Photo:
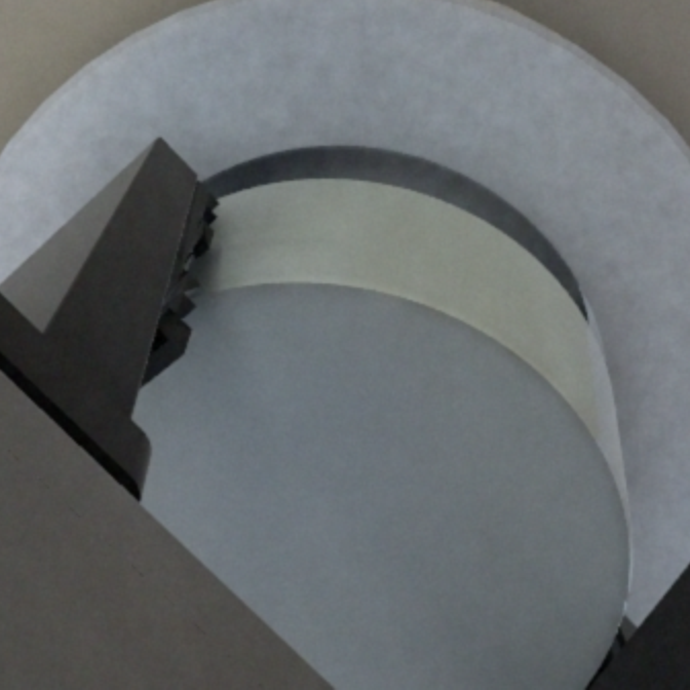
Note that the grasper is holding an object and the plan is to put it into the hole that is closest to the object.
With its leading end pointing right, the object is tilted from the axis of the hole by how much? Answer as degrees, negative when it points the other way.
1
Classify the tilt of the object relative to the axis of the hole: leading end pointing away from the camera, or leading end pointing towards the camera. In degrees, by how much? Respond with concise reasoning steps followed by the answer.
Leading end at [336, 430]
20 mm back along its center line: [320, 521]
If it were straight, that would be at [328, 492]
The difference has a component of 32.1 px away from the camera
At about 8.17 px/mm, that's 32.1 / 8.17 = 3.9 mm
Its rear end leans asin(3.9 / 20) = 11° that way, so its leading end points towards the camera
Answer: 11 deg towards
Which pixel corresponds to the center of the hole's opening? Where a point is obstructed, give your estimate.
[338, 408]
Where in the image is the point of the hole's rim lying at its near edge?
[373, 147]
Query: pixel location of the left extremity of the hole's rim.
[79, 371]
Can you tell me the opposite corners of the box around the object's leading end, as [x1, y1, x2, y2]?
[73, 178, 615, 647]
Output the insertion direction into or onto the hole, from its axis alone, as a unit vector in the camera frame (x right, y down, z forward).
[0.11, -0.22, 0.97]
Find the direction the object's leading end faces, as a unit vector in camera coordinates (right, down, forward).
[0.15, -0.40, 0.90]
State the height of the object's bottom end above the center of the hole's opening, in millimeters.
8.2
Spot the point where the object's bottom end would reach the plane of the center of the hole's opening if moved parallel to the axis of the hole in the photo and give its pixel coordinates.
[339, 409]
